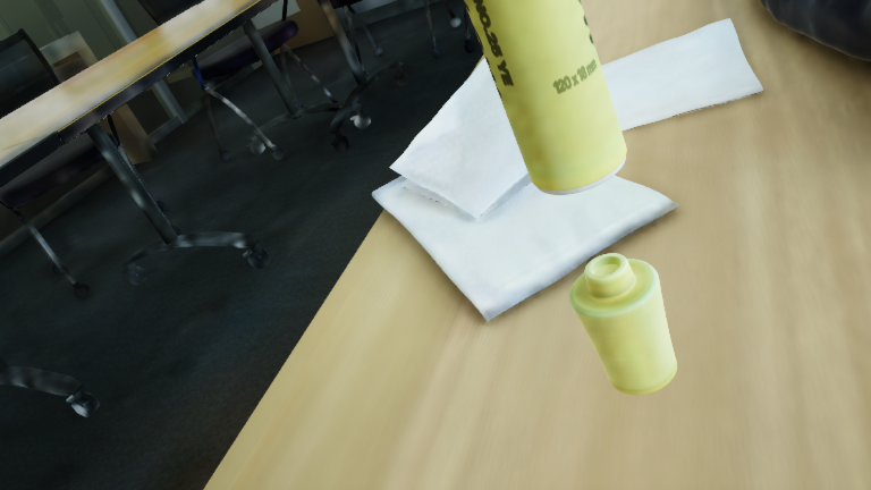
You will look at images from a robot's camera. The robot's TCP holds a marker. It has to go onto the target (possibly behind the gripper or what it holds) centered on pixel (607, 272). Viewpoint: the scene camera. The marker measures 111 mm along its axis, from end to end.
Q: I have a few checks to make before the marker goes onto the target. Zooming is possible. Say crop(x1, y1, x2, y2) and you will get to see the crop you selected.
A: crop(400, 60, 710, 370)
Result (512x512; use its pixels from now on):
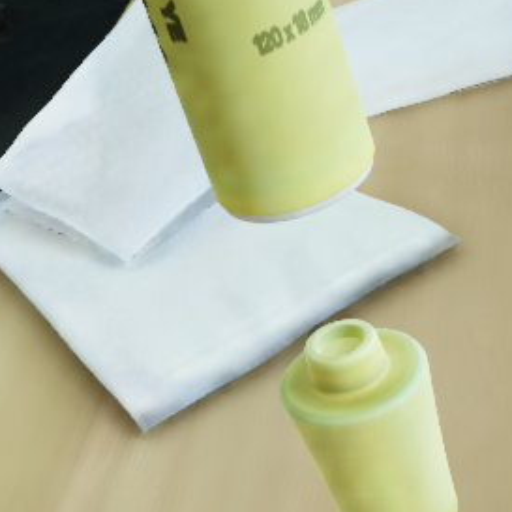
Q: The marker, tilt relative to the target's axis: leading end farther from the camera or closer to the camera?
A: Farther
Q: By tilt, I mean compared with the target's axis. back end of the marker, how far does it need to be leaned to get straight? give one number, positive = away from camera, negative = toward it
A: +1.8°
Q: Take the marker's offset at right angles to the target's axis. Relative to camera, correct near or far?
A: Far
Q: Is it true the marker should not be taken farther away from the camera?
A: No
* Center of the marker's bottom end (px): (296, 180)
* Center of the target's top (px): (342, 351)
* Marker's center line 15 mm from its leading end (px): (256, 63)
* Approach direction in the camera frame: [0.39, 0.80, 0.47]
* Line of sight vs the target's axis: 55.0°
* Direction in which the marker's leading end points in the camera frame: [0.39, 0.78, 0.49]
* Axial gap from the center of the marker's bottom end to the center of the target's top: 24.8 mm
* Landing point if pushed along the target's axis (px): (355, 351)
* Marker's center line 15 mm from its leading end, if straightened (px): (256, 61)
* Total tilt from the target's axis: 1.8°
